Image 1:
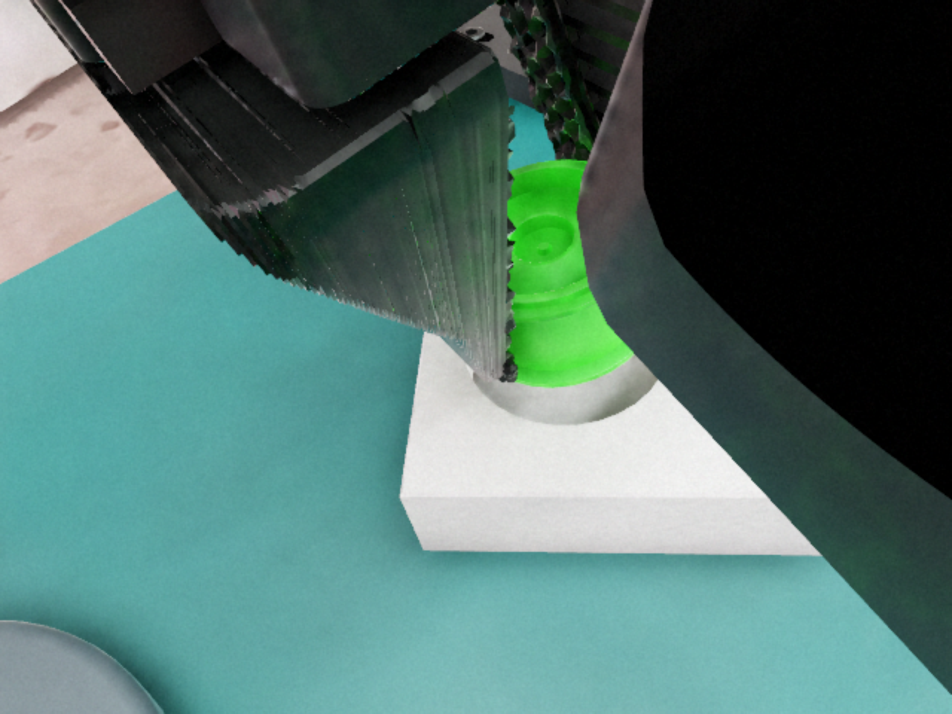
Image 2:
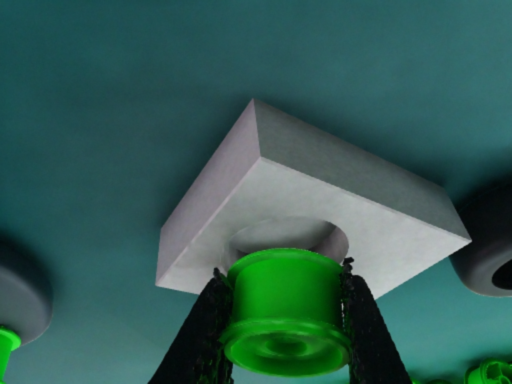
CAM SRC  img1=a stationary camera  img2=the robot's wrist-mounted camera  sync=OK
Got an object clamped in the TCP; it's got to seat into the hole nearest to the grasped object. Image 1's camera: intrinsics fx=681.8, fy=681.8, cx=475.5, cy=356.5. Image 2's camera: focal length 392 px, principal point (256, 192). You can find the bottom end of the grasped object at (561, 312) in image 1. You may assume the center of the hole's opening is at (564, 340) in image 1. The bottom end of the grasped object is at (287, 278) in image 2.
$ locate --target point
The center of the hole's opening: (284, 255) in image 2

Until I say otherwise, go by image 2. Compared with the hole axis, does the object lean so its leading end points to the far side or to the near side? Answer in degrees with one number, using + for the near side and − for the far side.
-2

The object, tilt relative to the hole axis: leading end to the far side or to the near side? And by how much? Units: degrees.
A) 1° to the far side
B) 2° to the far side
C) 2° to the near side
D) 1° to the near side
B

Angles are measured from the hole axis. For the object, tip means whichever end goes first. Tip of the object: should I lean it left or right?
Left.

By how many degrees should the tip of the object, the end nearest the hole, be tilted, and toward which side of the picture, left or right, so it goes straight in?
8° to the left
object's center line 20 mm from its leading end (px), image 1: (540, 234)
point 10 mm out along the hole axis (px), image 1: (562, 304)
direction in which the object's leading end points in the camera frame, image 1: [0.27, 0.57, 0.78]
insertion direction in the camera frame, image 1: [0.12, 0.62, 0.77]
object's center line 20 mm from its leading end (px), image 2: (285, 349)
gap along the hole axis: 7.8 mm
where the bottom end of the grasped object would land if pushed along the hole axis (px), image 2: (284, 255)
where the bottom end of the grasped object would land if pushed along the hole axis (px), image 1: (562, 339)
